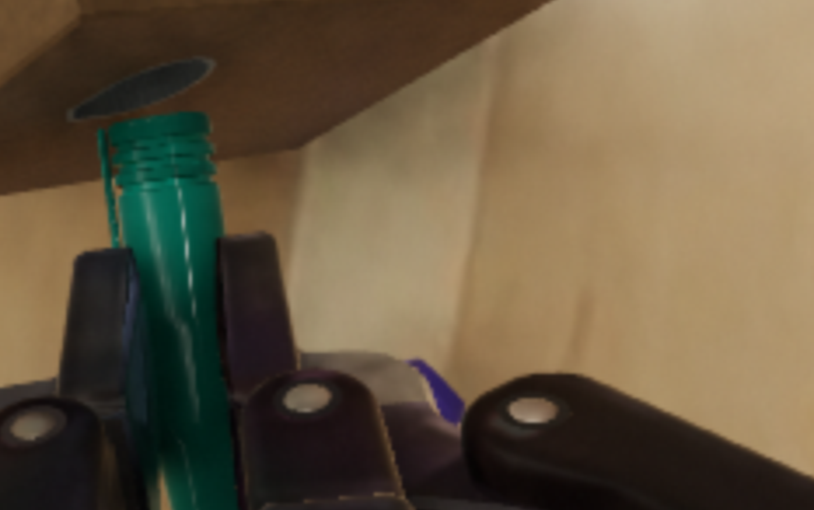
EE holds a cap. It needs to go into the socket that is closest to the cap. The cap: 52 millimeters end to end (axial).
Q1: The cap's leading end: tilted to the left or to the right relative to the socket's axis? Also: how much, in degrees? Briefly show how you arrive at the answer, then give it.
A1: Leading end at [151, 119]
30 mm back along its center line: [190, 378]
If it were straight, that would be at [245, 365]
The difference has a component of 57.2 px to the left
At about 8.87 px/mm, that's 57.2 / 8.87 = 6.4 mm
Its rear end leans asin(6.4 / 30) = 12° that way, so its leading end points to the right
=> 12° right
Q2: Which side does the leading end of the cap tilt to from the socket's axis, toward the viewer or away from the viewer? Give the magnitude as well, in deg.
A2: 9° toward
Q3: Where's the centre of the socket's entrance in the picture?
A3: [140, 91]
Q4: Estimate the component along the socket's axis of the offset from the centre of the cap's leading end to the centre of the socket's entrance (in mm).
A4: 3.8
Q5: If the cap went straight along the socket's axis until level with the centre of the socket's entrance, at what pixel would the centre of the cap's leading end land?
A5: [140, 90]
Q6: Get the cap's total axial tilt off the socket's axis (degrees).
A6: 15
